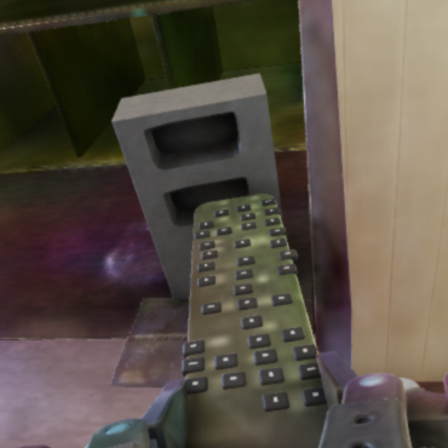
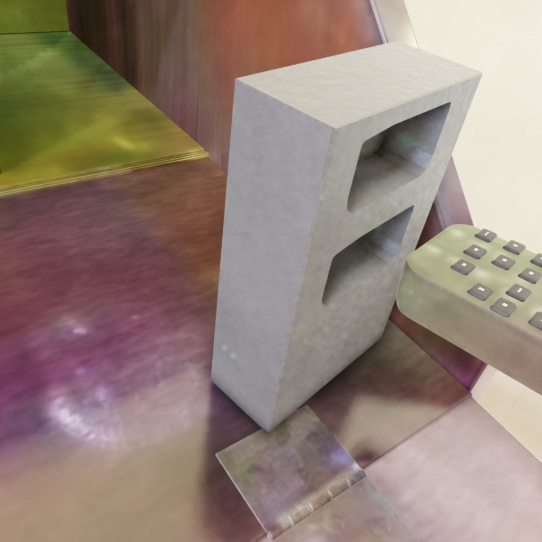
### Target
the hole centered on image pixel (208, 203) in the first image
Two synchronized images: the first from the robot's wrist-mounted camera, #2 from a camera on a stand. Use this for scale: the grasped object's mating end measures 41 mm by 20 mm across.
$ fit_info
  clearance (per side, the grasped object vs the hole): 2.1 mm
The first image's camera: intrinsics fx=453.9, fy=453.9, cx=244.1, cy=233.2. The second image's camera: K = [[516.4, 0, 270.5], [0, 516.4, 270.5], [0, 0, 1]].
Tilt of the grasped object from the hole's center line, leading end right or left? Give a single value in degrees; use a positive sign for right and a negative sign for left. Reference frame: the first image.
0

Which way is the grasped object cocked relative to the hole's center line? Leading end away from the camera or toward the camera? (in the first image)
Away

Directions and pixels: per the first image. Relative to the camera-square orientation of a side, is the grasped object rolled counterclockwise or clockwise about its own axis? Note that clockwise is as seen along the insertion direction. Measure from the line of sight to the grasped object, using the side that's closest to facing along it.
Counterclockwise

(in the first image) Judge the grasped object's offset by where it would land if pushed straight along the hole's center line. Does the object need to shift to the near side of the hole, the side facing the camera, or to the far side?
far

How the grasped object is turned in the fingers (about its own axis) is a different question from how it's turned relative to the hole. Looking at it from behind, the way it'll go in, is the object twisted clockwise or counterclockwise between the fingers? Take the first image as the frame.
clockwise

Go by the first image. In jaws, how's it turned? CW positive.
+2°
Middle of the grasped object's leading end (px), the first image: (236, 212)
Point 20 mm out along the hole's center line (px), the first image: (209, 223)
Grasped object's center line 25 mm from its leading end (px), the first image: (239, 237)
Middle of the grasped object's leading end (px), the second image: (422, 260)
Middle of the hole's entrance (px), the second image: (368, 256)
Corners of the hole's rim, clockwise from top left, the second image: (333, 253), (415, 203), (395, 258), (318, 312)
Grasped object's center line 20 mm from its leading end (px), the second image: (478, 288)
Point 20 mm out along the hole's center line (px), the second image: (420, 288)
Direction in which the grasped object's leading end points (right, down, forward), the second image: [-0.73, -0.46, 0.52]
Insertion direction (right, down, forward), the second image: [-0.71, -0.52, 0.47]
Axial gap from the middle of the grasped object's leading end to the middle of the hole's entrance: 12.5 mm
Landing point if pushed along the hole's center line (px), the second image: (392, 242)
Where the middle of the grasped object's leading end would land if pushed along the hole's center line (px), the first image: (235, 199)

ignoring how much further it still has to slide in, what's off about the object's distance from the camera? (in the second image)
it's too far

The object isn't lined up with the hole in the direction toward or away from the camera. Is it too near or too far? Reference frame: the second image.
Too far
